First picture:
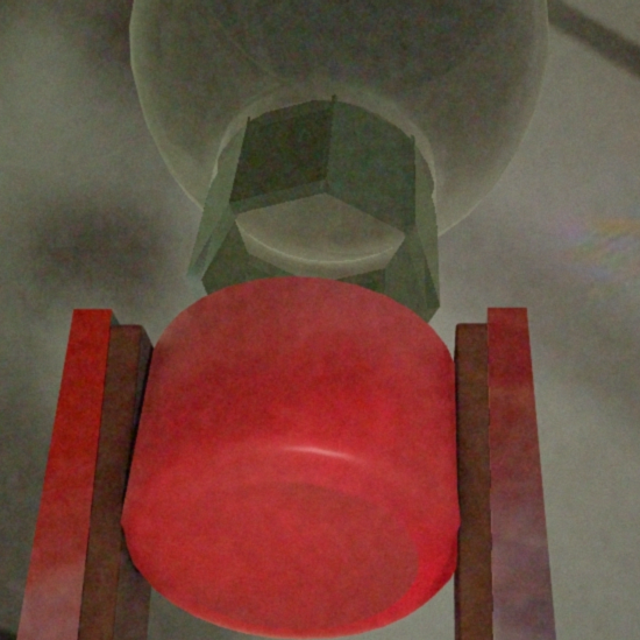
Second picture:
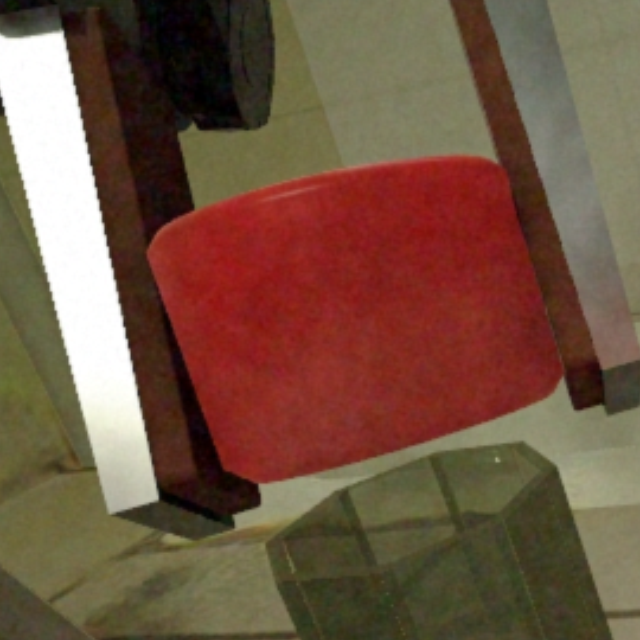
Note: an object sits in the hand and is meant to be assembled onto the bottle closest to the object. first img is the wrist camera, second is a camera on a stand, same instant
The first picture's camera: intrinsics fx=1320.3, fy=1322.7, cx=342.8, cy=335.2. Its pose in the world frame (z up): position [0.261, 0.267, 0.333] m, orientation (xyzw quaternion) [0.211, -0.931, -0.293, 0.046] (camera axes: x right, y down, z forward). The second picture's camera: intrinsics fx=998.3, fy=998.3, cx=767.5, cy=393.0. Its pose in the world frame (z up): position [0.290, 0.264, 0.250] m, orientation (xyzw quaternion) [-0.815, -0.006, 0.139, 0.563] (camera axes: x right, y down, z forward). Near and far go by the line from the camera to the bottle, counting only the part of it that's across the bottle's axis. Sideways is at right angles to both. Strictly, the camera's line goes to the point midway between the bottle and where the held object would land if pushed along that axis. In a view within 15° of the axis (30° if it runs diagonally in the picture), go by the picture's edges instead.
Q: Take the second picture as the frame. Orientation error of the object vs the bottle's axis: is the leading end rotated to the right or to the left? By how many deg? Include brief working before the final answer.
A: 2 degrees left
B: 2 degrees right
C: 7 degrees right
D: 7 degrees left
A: Leading end at [411, 433]
20 mm back along its center line: [343, 226]
If it were straight, that would be at [334, 227]
The difference has a component of 9.1 px to the right
At about 11.85 px/mm, that's 9.1 / 11.85 = 0.8 mm
Its rear end leans asin(0.8 / 20) = 2° that way, so its leading end points to the left
Answer: A
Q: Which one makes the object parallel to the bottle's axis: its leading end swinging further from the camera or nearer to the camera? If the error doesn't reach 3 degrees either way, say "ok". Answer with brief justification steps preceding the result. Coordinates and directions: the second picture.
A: If it were straight, the object would be seen about 74° from end-on
It's seen about 86° from end-on
Its rear end leans 86 - 74 = 12° further from the camera, so its leading end points nearer to the camera
Answer: Further
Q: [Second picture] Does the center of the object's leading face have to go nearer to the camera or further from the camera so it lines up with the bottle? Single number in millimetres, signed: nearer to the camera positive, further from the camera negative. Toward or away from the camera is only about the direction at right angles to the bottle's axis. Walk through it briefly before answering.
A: The second picture: leading end at [411, 433], bottle at [412, 504]
The first picture: leading end at [305, 374], bottle at [313, 291]
Let g be the gap along the axis, d the offset away from the second picture's camera, and s the offset to the right in the second picture
s ≈ 2.1 mm
In the second picture it looks 6.3 mm out along the axis: 0.94 g + 0.33 d = 6.3
In the first picture it looks 8.5 mm out along the axis: 0.54 g + 0.81 d + 0.24 s = 8.5
Solving: g = 4.2 mm, d = 7.1 mm
Answer: +7.1
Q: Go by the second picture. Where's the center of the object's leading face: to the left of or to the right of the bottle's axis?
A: Right
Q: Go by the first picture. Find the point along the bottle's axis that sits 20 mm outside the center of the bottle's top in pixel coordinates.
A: [300, 411]
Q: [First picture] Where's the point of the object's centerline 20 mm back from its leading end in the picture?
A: [292, 533]
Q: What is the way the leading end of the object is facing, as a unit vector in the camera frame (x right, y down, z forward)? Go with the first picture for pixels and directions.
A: [0.04, -0.72, 0.69]
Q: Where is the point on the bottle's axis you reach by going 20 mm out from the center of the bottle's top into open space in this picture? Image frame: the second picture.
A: [330, 289]
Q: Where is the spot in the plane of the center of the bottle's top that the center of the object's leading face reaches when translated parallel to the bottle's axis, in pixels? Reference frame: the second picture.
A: [426, 473]
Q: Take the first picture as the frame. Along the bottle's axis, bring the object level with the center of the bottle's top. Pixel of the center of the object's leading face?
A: [307, 350]
